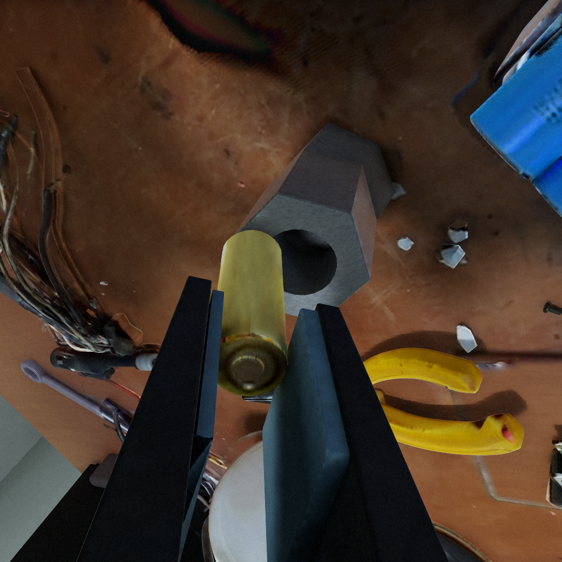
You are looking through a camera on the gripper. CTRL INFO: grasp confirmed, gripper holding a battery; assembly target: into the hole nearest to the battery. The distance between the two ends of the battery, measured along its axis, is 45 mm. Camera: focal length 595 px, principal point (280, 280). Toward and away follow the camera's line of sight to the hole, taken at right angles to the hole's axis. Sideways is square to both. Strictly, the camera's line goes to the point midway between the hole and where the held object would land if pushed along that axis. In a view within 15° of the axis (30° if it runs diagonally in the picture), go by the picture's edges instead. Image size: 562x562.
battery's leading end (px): (252, 252)
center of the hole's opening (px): (299, 261)
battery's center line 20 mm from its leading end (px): (250, 295)
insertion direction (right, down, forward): [0.18, -0.43, 0.88]
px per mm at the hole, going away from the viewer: 3.6
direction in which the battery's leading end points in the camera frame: [-0.03, -0.49, 0.87]
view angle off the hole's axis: 25.4°
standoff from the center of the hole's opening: 4.4 mm
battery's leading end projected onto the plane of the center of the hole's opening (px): (256, 246)
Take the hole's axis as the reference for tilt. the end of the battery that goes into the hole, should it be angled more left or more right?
right
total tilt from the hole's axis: 12.3°
